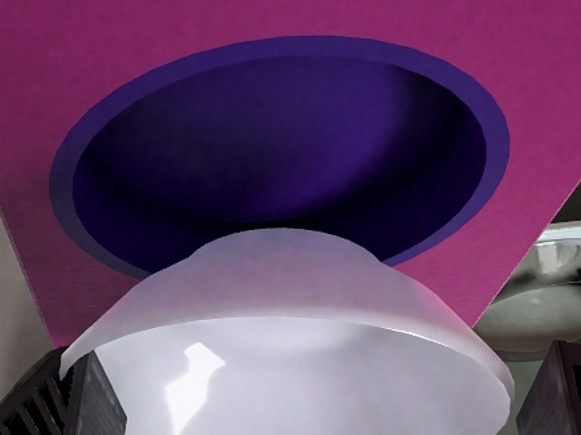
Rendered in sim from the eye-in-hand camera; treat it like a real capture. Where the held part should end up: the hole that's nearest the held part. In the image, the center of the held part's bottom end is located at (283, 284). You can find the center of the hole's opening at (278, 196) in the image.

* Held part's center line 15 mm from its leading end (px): (281, 364)
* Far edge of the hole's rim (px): (288, 285)
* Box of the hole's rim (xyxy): [71, 54, 484, 287]
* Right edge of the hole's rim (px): (484, 171)
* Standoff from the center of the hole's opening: 6 mm
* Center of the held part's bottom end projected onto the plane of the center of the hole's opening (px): (279, 254)
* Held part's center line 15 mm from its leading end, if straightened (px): (292, 366)

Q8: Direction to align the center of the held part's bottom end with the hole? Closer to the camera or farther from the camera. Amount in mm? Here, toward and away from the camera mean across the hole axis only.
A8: 19 mm closer

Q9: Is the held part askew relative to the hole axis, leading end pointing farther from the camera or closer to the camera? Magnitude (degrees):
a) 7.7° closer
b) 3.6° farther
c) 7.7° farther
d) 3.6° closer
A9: b

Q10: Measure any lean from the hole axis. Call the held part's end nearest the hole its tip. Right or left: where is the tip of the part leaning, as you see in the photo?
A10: right
